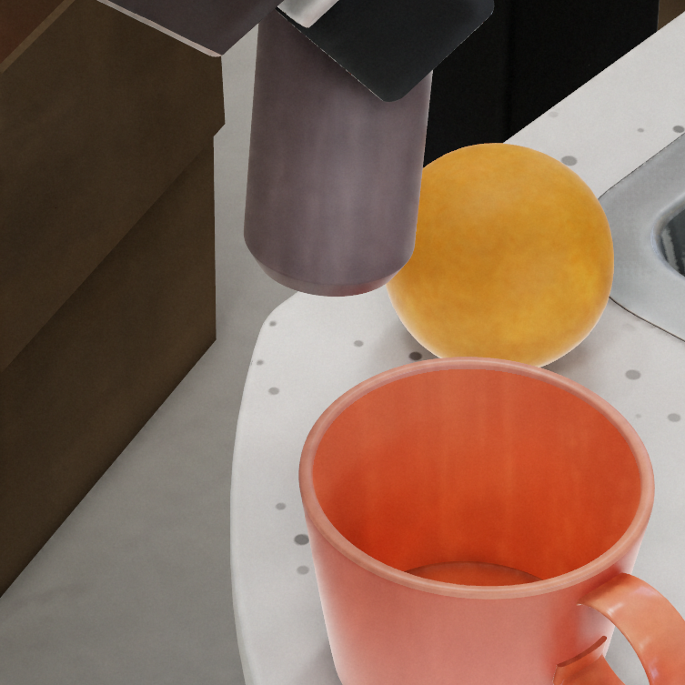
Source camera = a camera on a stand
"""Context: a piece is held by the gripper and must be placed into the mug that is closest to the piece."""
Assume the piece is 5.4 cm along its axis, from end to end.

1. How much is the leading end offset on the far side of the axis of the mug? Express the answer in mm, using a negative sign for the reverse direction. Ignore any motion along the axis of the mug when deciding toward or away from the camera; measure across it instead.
19.1
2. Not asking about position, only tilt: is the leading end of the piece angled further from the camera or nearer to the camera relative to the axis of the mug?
Nearer
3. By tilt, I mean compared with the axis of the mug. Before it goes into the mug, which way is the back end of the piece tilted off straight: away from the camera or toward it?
The back end is tilted 6° away from the camera.
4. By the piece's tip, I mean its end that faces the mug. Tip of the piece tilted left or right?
Left
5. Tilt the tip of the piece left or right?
Right
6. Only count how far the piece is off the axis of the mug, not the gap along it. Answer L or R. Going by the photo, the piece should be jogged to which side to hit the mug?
R
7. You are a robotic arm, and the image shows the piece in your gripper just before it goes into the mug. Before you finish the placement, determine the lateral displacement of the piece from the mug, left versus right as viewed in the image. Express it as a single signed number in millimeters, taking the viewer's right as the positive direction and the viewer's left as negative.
-25.3 mm
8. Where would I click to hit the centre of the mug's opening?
(478, 472)
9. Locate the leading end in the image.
(327, 258)
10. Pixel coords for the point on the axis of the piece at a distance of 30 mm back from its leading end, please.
(341, 96)
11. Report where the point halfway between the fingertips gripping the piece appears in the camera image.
(396, 9)
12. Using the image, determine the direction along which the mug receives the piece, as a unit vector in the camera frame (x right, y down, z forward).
[-0.03, 0.76, 0.65]
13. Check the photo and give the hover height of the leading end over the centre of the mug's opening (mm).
28.2 mm
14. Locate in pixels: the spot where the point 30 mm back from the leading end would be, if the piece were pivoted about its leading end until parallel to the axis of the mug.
(329, 107)
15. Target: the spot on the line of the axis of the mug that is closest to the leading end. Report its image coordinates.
(484, 338)
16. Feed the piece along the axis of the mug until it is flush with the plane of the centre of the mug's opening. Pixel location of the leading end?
(325, 391)
